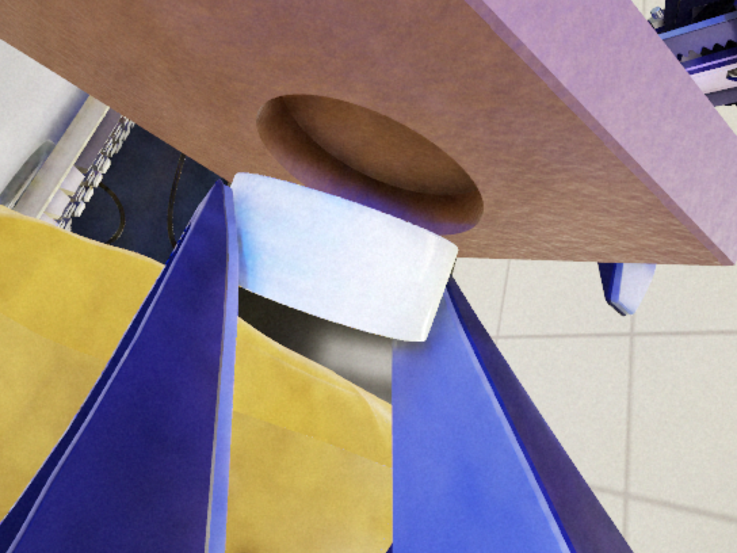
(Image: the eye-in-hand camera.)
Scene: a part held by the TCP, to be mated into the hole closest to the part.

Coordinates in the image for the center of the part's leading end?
[345, 212]

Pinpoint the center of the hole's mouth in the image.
[363, 176]

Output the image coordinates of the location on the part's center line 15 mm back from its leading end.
[320, 285]

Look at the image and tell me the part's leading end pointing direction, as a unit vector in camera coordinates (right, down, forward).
[0.32, -0.95, 0.01]

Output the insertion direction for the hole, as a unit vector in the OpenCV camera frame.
[0.43, -0.87, 0.22]

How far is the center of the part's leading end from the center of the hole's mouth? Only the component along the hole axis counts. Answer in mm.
8.8 mm

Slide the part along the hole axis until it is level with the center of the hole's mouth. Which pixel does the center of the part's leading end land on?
[364, 174]

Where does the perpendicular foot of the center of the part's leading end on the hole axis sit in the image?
[345, 213]

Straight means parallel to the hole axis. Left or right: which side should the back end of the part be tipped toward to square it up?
Left

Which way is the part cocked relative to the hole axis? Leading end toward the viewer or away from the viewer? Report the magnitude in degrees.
Toward, 12°

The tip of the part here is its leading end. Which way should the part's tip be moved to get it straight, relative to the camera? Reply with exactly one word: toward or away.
away
